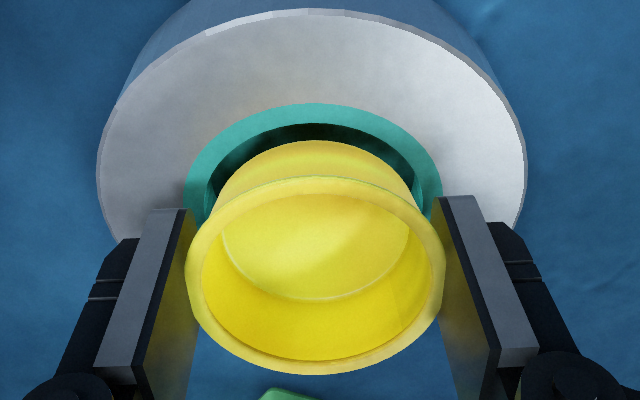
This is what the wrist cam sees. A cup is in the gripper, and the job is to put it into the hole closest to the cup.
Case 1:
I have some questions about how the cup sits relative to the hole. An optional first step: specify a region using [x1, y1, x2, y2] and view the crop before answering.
[140, 50, 490, 400]
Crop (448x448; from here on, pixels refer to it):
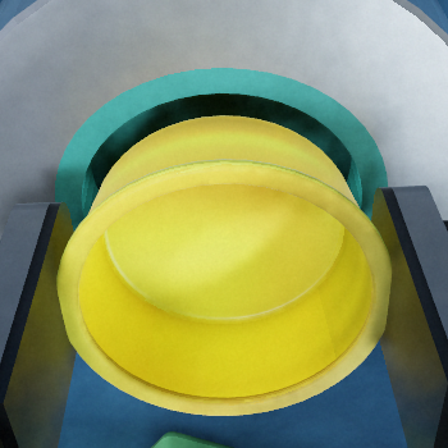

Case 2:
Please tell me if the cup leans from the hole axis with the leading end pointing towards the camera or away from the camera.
away

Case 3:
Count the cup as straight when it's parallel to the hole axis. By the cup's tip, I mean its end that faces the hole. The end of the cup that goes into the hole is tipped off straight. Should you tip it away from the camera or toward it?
toward

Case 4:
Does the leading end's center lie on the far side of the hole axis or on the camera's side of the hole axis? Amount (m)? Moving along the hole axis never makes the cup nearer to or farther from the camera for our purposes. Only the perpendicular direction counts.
camera's side, 0.0001 m

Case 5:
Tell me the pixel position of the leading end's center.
(224, 226)

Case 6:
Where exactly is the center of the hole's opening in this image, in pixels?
(222, 209)

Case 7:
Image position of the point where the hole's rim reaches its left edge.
(82, 212)

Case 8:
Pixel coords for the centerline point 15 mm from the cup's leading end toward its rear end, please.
(225, 289)

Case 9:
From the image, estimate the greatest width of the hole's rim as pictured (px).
280 px

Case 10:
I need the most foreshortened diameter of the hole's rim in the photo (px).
206 px

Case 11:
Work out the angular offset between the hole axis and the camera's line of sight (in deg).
43.1°

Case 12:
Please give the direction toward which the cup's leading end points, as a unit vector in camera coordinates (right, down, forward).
[-0.02, -0.56, 0.83]

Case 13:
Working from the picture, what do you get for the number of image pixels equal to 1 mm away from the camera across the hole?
4.4

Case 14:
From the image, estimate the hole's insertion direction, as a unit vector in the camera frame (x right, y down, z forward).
[-0.02, -0.67, 0.75]

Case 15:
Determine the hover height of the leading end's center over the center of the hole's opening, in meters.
0.0041 m

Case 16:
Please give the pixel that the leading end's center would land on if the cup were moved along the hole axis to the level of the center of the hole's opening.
(223, 209)

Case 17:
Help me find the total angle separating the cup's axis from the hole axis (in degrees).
7.4°
